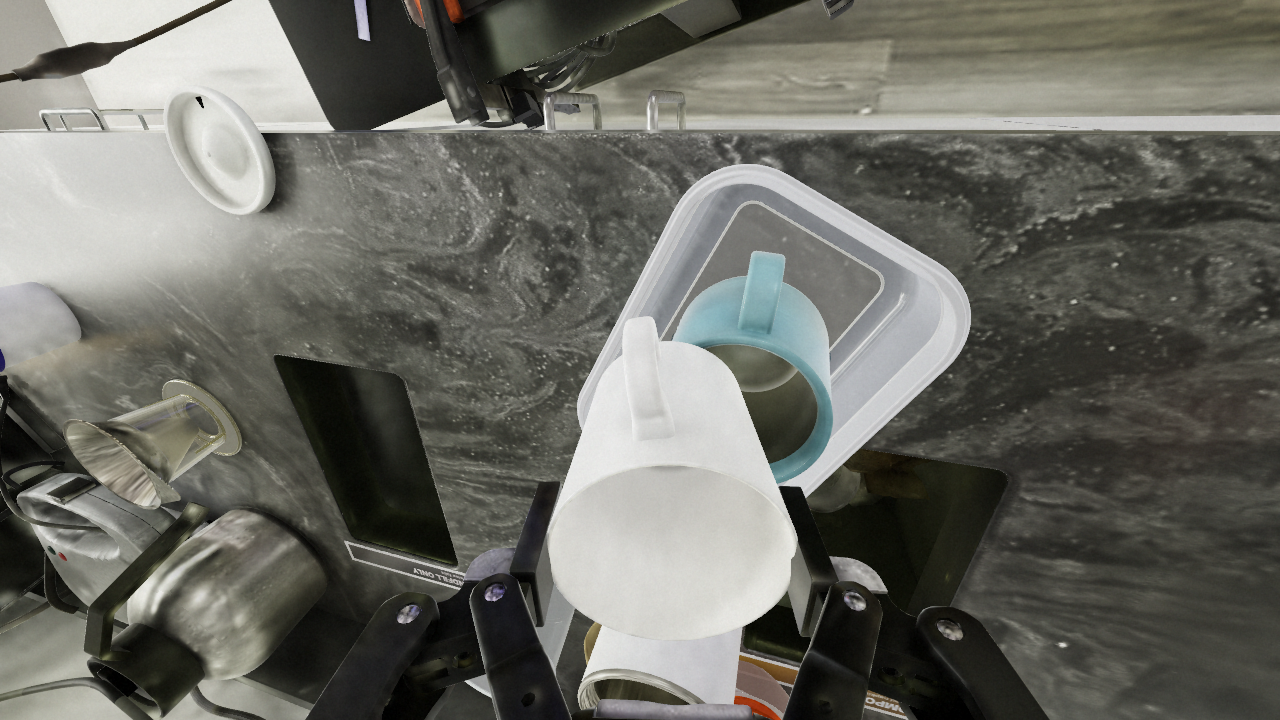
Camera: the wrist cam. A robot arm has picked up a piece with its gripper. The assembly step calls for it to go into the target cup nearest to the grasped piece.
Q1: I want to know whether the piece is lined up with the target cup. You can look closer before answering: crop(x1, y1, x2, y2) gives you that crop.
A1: crop(500, 140, 960, 600)
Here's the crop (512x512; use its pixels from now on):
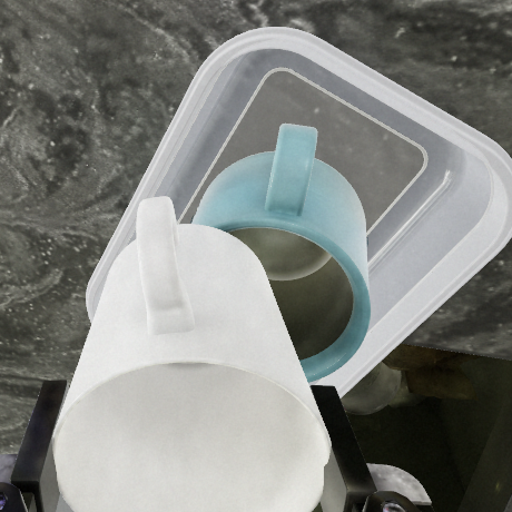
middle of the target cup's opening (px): (262, 310)
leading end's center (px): (186, 297)
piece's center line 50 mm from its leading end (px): (188, 383)
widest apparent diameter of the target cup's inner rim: 191 px
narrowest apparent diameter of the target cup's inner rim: 151 px
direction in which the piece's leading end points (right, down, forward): [0.04, -0.45, 0.89]
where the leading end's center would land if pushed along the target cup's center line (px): (191, 286)
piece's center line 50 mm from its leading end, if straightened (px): (149, 383)

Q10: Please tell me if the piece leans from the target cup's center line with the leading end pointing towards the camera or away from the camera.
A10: away

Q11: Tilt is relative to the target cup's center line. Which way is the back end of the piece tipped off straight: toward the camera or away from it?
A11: The back end is tipped toward the camera.

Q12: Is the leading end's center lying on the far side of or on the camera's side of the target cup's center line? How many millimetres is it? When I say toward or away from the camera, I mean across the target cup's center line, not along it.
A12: camera's side, 0.9 mm
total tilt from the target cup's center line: 14 deg
